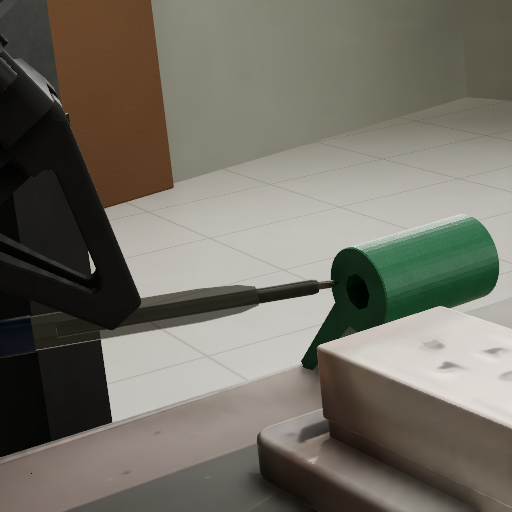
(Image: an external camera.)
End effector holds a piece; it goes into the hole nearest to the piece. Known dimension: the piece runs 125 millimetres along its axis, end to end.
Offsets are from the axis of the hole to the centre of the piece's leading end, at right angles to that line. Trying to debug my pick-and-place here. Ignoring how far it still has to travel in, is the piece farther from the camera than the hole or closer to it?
Farther
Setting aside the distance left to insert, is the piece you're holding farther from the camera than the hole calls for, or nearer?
Farther
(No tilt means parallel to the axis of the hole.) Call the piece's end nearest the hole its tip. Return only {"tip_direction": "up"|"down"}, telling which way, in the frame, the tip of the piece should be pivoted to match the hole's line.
{"tip_direction": "up"}
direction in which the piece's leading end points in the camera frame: [0.97, -0.16, 0.17]
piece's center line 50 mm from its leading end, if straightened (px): [220, 319]
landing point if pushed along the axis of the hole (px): [340, 282]
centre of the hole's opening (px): [357, 291]
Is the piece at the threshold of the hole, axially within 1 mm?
yes
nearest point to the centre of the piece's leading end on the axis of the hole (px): [356, 292]
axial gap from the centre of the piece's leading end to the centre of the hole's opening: 0.4 mm
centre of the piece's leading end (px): [339, 282]
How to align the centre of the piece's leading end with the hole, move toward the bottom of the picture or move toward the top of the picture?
down
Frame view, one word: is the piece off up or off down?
up
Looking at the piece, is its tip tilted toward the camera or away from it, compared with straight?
toward
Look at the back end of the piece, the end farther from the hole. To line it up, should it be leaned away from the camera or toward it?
Toward it
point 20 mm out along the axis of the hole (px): [311, 306]
